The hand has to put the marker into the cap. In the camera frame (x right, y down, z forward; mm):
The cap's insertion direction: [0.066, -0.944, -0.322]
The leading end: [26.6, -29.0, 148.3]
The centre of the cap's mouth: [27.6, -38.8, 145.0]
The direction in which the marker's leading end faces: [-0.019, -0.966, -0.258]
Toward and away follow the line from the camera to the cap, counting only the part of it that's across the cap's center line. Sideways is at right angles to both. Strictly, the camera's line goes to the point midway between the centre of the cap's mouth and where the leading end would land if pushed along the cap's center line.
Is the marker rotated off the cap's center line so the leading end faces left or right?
left
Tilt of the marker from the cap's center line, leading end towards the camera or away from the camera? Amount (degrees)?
away, 3.0°
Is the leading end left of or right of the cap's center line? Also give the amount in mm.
0 mm
